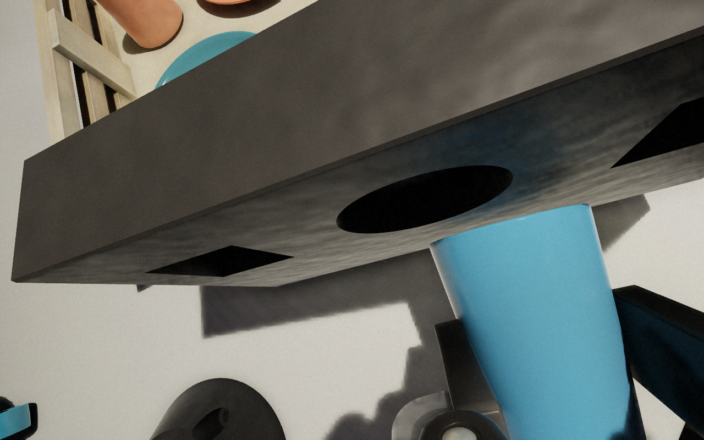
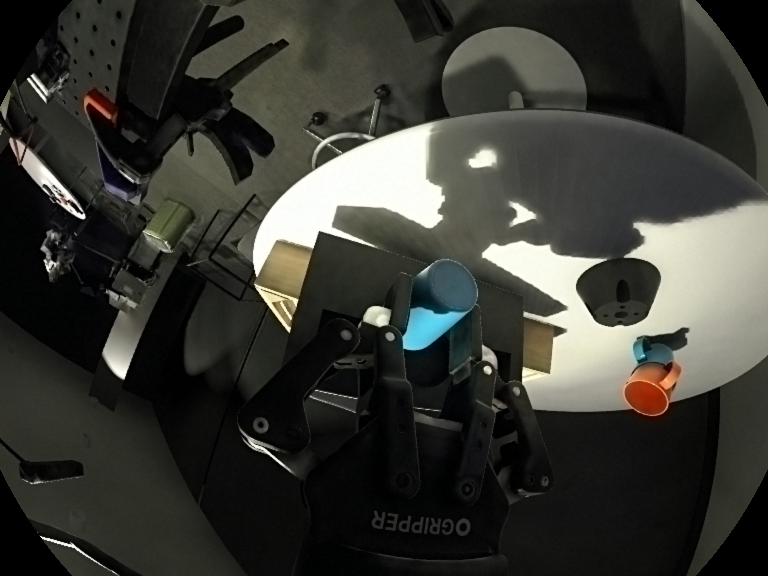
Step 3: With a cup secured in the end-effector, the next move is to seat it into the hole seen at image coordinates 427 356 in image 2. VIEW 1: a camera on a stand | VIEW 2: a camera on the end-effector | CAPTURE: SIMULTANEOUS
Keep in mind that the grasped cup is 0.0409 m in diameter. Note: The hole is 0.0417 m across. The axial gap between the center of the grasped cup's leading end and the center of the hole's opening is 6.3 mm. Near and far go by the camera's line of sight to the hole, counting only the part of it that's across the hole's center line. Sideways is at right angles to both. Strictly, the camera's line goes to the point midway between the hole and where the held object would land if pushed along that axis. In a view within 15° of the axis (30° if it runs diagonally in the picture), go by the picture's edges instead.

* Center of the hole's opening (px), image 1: (421, 206)
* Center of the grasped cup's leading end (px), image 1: (501, 226)
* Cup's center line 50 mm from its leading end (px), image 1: (563, 419)
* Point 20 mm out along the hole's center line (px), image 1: (443, 289)
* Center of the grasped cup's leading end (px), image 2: (410, 319)
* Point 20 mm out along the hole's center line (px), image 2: (441, 352)
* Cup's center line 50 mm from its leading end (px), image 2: (450, 287)
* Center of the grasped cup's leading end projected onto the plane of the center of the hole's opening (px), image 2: (406, 321)
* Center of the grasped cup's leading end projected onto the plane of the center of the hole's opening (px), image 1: (494, 205)
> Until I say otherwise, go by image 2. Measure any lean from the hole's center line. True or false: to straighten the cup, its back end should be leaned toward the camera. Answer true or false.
true
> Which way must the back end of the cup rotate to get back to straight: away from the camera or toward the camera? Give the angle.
Toward the camera, 3°
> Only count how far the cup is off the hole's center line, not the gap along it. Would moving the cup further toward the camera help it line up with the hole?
No
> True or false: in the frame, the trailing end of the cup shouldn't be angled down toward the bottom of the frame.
False
